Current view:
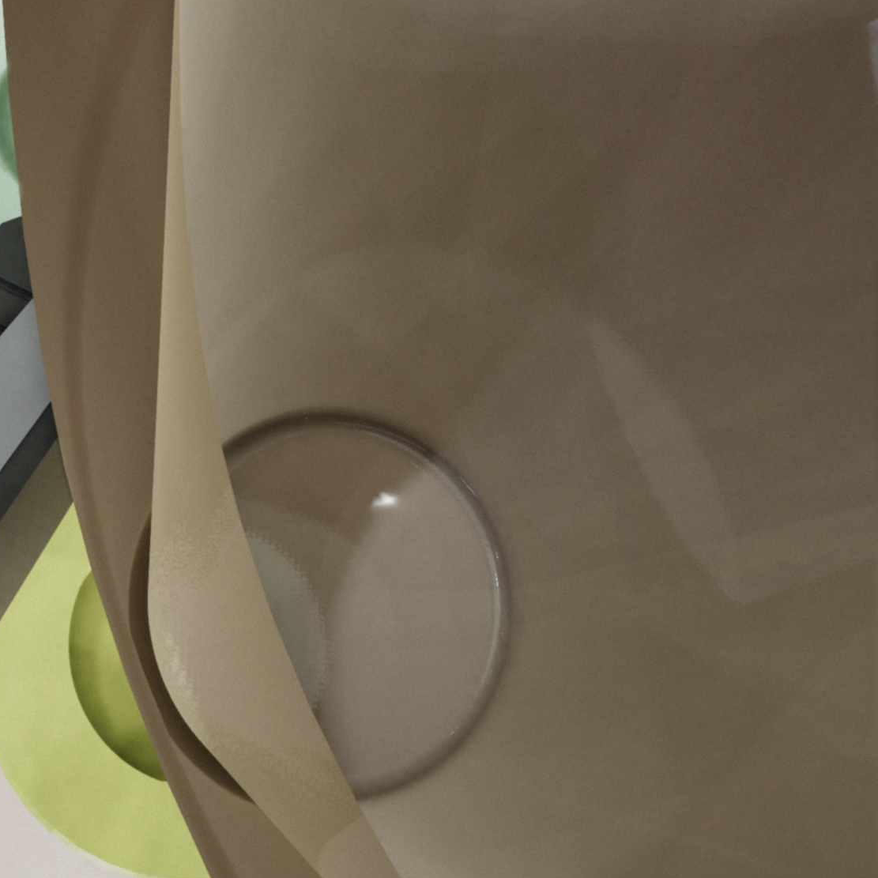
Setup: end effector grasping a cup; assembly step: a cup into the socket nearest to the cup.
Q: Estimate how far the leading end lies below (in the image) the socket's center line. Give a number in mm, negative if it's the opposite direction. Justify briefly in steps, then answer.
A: Leading end at (335, 594), socket at (219, 630)
Gap along the axis ≈ 96.0 mm
Pushed straight in, it lands at (210, 648)
Its miss has a component of 18.5 px down in the image
Scale that way ≈ 3.97 px/mm
Offset = 18.5 / 3.97 = 4.7 mm
=> 4.7

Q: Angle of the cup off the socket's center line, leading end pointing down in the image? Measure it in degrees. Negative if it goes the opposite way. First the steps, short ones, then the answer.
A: Leading end at (335, 594)
50 mm back along its center line: (464, 538)
If it were straight, that would be at (489, 527)
The difference has a component of 13.7 px down in the image
At about 9.02 px/mm, that's 13.7 / 9.02 = 1.5 mm
Its tail end leans asin(1.5 / 50) = 2° that way, so its leading end points up in the image
=> -2

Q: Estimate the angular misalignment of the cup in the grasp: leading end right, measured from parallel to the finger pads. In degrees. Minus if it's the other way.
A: 0

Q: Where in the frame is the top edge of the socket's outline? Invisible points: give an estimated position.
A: (229, 492)

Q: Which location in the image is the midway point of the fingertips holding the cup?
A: (530, 434)

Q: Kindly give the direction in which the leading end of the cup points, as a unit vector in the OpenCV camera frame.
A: [-0.32, 0.34, 0.88]

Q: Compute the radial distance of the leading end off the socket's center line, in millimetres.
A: 5.1 mm
